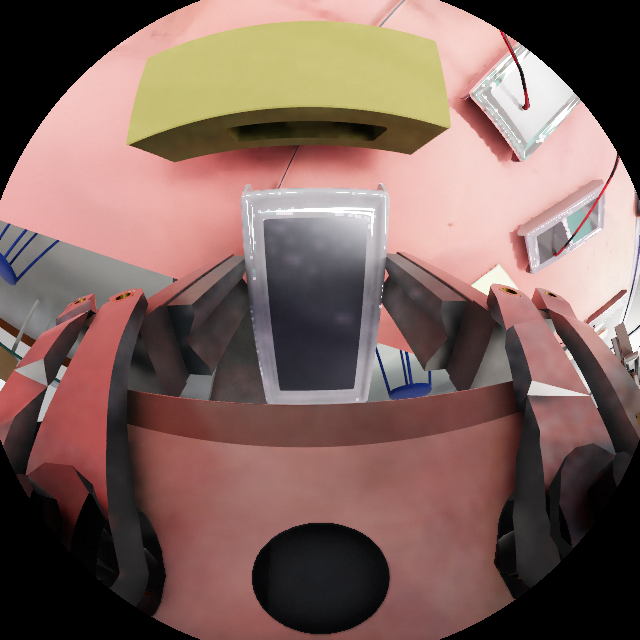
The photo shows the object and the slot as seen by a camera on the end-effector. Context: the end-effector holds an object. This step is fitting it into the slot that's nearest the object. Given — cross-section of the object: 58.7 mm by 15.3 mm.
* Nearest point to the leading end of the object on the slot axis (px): [303, 175]
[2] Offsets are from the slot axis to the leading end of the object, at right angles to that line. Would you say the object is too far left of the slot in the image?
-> No
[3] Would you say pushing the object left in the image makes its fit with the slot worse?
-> No
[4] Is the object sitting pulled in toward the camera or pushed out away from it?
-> Pushed out away from the camera, 8.3 mm.
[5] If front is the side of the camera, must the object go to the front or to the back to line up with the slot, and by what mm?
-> To the front, 8.3 mm.
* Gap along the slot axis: 19.5 mm
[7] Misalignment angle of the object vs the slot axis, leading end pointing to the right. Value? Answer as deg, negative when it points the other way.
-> -1
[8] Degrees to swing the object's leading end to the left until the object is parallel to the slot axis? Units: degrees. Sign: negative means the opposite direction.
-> -1
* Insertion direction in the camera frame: [0.02, -0.93, -0.36]
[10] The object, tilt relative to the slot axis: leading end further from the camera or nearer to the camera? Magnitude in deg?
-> Nearer, 6°
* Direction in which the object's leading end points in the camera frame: [0.00, -0.89, -0.45]
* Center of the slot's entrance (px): [304, 129]
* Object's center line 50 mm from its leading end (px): [315, 294]
